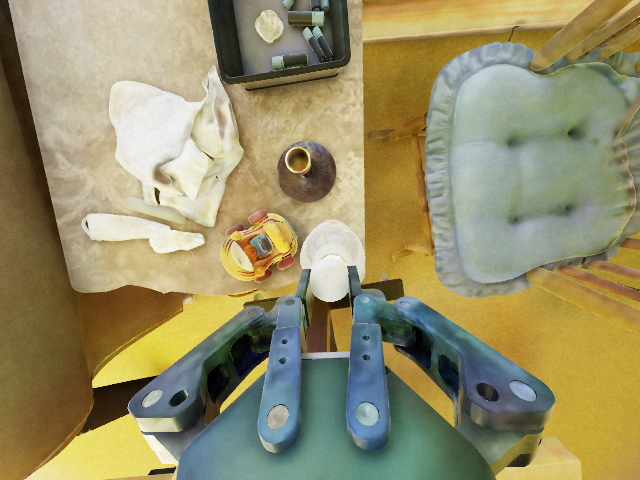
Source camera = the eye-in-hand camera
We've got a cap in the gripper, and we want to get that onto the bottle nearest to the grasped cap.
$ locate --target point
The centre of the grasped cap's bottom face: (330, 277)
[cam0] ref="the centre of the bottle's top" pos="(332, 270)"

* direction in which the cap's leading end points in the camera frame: [0.05, -0.23, 0.97]
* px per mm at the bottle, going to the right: 1.3

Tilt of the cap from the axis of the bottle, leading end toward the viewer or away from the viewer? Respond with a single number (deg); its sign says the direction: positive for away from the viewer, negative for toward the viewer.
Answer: -5

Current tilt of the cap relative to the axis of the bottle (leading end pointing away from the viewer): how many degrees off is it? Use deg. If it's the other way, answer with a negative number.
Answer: -5
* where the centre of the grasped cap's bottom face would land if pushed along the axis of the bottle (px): (330, 270)

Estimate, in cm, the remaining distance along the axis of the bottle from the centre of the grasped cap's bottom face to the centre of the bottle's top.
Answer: Can't tell exactly from this far: about 0.90 to 2.80 cm. A closer look would help.
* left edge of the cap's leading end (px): (310, 277)
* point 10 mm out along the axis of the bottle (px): (332, 274)
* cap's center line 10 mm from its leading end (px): (329, 283)
